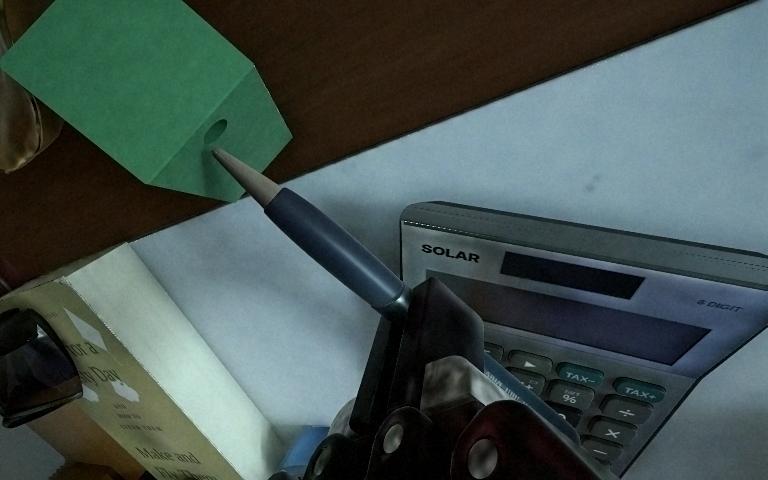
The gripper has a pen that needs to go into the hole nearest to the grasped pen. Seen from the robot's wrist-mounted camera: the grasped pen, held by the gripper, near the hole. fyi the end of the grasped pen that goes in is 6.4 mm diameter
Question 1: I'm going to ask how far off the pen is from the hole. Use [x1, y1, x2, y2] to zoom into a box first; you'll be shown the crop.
[150, 100, 330, 280]
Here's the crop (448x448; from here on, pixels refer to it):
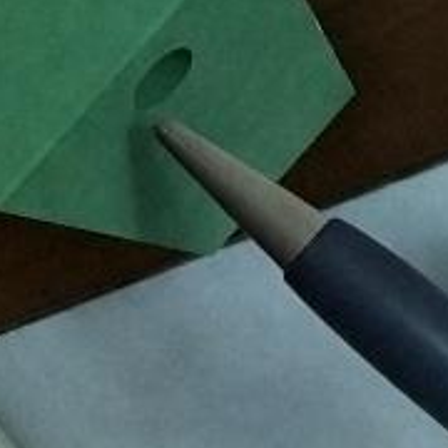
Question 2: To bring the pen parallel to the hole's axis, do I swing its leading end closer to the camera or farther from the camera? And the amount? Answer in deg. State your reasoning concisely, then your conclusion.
If it were straight, the pen would be seen about 69° from end-on
It's seen about 80° from end-on
Its rear end leans 80 - 69 = 11° farther from the camera, so its leading end points closer to the camera
So: Farther, 11°
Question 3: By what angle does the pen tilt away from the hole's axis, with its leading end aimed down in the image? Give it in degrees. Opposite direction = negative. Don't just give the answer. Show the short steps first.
Leading end at [155, 121]
20 mm back along its center line: [334, 271]
If it were straight, that would be at [333, 269]
The difference has a component of 1.6 px down in the image
At about 10.84 px/mm, that's 1.6 / 10.84 = 0.1 mm
Its rear end leans asin(0.1 / 20) = 0° that way
So: 0
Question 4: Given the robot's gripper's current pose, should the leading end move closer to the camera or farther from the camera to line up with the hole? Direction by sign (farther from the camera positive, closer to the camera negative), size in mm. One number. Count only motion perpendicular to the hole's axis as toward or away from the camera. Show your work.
Leading end at [155, 121], hole at [163, 79]
Gap along the axis ≈ 3.0 mm
Pushed straight in, it lands at [128, 98]
Its miss has a component of 13.2 px closer to the camera
Scale that way ≈ 4.75 px/mm
Offset = 13.2 / 4.75 = 2.8 mm
So: 2.8
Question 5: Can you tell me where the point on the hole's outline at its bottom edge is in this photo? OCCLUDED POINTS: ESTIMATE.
[136, 108]
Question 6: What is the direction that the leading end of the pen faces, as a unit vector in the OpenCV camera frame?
[-0.71, -0.64, -0.29]
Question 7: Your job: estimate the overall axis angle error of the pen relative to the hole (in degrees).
10°
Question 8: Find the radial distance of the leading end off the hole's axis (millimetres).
4.3 mm
